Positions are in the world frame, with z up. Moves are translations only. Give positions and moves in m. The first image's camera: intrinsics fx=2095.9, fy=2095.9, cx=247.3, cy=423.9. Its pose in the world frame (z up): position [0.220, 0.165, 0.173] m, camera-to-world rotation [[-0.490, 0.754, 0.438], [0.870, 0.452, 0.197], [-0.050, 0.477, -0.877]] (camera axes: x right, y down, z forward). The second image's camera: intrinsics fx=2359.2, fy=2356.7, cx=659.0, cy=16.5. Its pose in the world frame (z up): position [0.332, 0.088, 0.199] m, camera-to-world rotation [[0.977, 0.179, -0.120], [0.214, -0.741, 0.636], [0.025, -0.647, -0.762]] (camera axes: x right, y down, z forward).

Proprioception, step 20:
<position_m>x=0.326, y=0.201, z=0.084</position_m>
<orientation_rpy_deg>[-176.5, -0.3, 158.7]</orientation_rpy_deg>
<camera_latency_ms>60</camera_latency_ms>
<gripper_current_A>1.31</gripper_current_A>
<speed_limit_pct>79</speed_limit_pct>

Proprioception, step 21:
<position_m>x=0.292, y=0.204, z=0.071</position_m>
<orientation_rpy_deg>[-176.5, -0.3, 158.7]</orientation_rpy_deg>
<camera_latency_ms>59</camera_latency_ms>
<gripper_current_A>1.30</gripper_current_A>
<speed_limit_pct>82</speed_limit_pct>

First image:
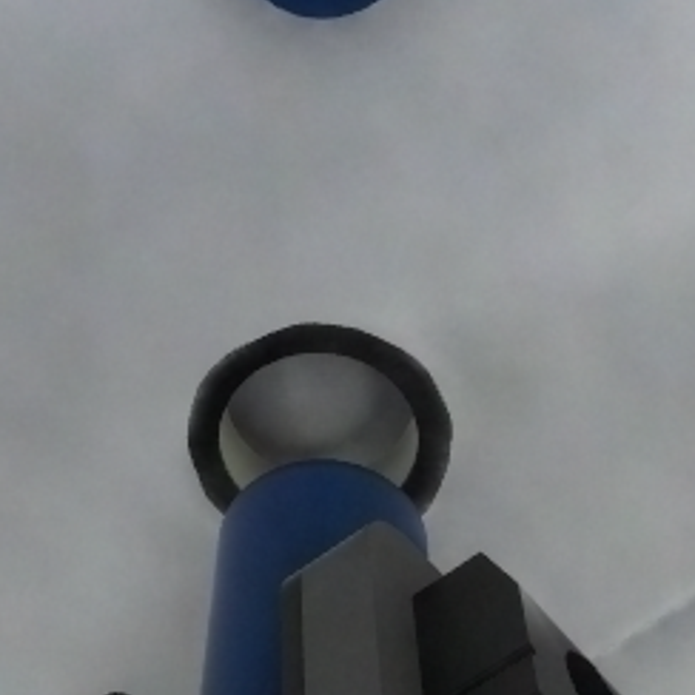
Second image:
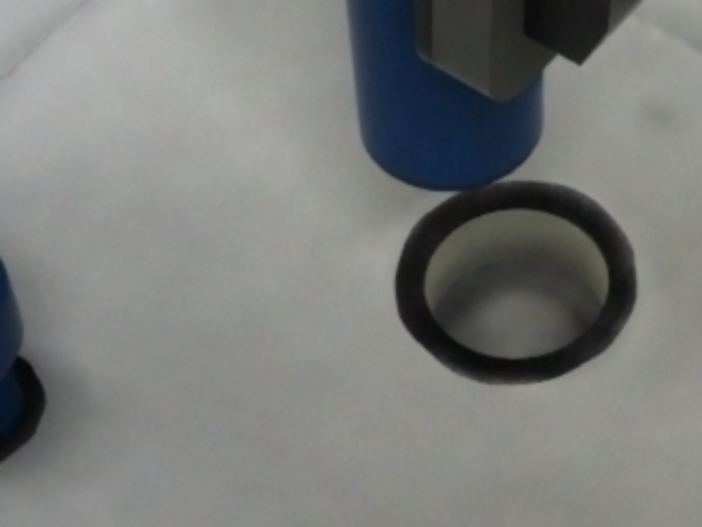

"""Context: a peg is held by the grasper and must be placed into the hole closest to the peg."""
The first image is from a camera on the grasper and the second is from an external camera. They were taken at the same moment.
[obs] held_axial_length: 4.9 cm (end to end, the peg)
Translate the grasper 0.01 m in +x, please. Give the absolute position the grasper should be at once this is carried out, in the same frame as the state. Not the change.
x=0.302, y=0.204, z=0.071
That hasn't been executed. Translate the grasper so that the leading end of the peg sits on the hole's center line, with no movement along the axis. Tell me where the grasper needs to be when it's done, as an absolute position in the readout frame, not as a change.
x=0.297, y=0.206, z=0.071
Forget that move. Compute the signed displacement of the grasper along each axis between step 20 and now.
x=-0.034, y=0.003, z=-0.013
